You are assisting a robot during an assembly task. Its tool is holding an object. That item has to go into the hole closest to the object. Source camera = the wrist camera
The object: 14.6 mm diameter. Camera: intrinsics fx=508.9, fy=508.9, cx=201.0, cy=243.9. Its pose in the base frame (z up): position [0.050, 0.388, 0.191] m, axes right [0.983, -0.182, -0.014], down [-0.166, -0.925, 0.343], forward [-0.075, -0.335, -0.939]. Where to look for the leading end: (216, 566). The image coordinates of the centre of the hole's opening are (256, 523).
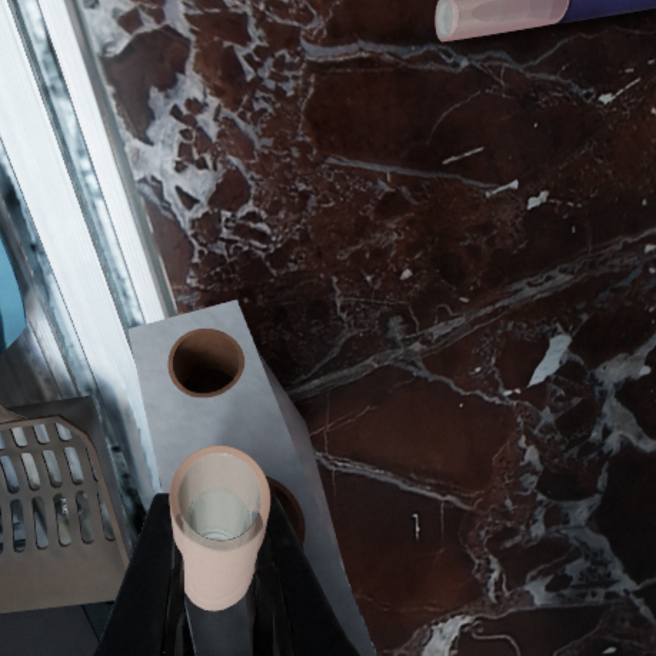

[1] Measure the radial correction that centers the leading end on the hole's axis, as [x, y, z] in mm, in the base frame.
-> [8.9, 3.4, -7.9]
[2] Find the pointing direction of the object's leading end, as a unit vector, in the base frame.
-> [-0.17, -0.90, -0.40]
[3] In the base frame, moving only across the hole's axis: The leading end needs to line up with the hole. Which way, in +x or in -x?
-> +x
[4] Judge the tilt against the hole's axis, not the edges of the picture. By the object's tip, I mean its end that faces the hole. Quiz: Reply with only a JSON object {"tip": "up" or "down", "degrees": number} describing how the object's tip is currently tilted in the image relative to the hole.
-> {"tip": "down", "degrees": 5}
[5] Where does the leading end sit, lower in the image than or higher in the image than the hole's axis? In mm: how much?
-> Lower, 9.2 mm
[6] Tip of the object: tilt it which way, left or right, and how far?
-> 4° to the right
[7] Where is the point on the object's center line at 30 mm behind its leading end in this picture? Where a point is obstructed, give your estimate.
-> (219, 509)
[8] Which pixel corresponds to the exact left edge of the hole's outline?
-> (213, 524)
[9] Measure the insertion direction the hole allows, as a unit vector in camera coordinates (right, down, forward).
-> [0.07, 0.66, 0.75]
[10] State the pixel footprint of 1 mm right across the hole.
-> 4.7
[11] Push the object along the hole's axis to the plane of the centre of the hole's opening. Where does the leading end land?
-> (218, 574)
